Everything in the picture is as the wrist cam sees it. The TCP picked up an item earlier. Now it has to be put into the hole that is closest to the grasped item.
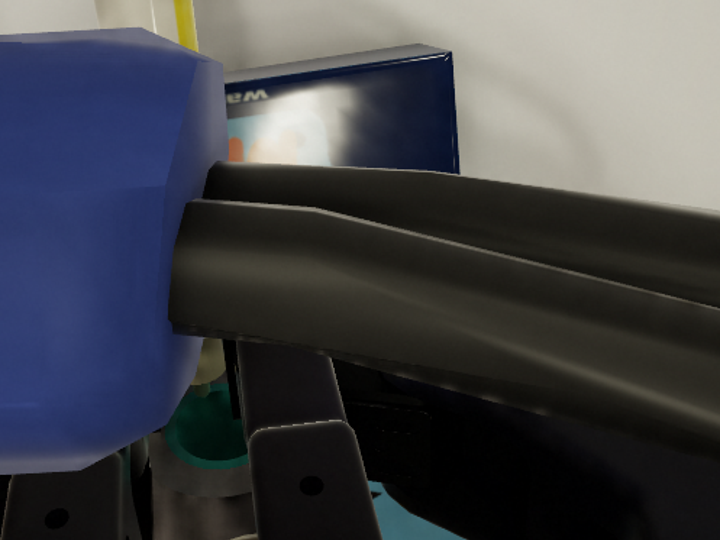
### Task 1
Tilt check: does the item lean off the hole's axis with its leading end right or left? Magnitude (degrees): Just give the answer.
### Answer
0°
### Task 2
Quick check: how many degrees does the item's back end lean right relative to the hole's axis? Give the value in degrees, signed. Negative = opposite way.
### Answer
0
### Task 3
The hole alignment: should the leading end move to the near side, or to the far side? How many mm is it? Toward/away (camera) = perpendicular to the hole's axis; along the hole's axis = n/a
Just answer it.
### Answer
8.3 mm to the near side
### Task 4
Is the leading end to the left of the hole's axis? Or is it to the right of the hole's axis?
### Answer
Left
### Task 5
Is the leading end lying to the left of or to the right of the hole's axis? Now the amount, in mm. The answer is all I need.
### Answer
2.9 mm left
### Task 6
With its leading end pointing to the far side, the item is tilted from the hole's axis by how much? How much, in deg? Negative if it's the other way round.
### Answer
-1
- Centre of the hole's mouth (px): (222, 423)
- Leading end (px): (202, 395)
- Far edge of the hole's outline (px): (216, 390)
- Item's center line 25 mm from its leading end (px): (187, 291)
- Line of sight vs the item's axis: 48°
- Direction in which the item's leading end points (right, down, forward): [0.11, 0.88, 0.45]
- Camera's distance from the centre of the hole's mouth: 16.7 cm
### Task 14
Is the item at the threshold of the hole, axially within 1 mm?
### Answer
Yes
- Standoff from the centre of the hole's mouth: 0.1 mm
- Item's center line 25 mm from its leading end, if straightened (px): (186, 293)
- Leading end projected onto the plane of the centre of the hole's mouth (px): (202, 395)
